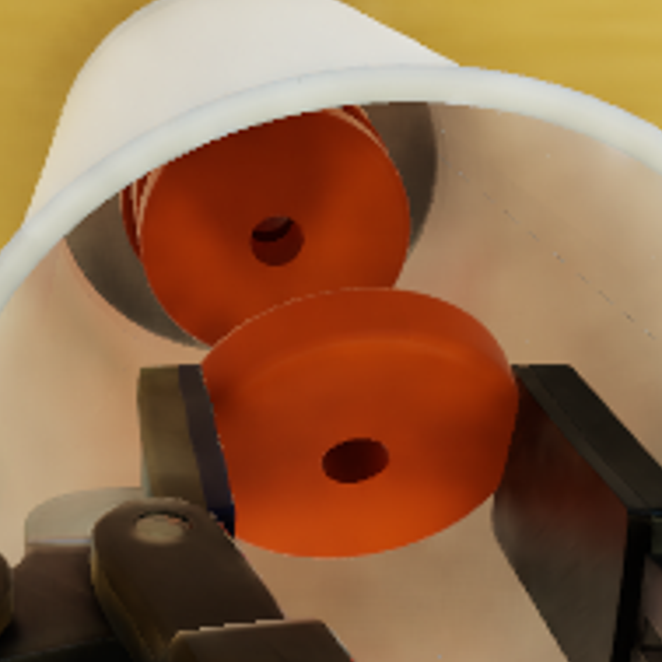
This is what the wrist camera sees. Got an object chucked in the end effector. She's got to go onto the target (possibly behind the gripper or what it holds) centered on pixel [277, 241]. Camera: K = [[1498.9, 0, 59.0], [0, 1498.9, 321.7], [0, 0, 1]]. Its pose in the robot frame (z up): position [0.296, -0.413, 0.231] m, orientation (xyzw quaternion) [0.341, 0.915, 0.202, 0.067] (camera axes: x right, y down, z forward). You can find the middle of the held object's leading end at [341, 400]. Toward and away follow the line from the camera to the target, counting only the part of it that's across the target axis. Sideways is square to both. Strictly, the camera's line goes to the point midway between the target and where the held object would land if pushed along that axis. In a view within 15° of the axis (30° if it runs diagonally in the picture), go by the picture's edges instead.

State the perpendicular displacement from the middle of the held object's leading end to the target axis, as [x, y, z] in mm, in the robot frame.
[-1.1, -3.5, 0.0]
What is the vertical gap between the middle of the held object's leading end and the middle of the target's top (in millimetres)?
41.4 mm
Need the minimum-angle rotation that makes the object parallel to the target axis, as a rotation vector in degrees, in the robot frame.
[16, -12, 0]
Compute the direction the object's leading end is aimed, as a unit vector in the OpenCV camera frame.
[-0.04, -0.70, 0.72]
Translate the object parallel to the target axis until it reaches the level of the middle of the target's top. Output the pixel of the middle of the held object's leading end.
[286, 264]
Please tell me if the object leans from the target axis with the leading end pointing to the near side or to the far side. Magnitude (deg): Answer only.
near side, 19°
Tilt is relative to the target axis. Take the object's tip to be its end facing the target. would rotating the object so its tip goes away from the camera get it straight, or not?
yes
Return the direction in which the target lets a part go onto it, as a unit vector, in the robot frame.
[0.00, 0.00, -1.00]
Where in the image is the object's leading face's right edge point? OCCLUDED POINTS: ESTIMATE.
[504, 353]
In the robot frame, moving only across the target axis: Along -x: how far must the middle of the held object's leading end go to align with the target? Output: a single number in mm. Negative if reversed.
1.1
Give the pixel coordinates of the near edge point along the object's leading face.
[291, 293]
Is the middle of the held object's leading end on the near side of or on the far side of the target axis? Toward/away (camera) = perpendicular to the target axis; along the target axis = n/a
far side
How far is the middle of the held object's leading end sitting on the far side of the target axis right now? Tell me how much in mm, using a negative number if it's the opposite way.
3.7
